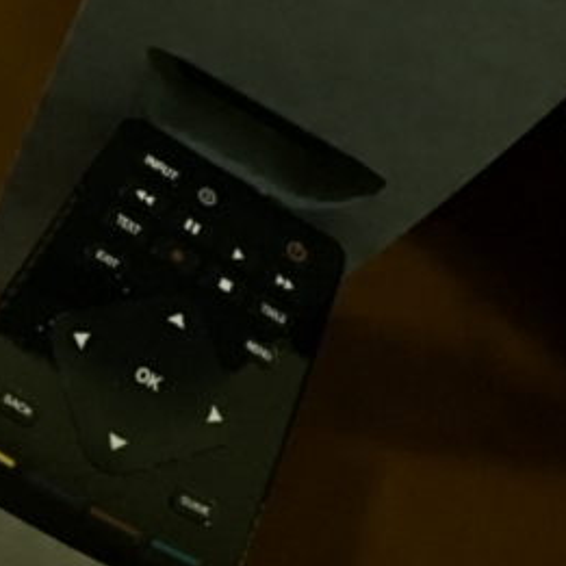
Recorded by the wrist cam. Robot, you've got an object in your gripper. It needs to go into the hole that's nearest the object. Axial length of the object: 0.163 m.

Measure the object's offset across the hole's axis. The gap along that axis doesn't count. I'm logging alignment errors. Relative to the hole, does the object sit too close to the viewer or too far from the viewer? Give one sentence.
It sits too far from the viewer.
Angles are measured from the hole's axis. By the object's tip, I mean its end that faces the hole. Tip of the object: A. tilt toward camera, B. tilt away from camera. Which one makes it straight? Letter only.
A
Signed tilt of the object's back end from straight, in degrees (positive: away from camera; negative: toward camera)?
-4°
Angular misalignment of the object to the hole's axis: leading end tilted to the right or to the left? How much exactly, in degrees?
right, 3 deg
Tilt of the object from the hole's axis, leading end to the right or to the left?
right
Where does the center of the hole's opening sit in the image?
(250, 142)
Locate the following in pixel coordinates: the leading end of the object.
(222, 202)
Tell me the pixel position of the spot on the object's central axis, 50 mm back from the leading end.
(127, 393)
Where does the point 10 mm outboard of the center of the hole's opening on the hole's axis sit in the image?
(236, 178)
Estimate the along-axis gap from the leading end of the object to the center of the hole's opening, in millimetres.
7 mm
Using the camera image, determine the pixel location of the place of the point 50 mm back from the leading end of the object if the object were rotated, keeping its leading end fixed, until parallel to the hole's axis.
(136, 406)
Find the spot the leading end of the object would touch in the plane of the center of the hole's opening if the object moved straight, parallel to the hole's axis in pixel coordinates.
(231, 180)
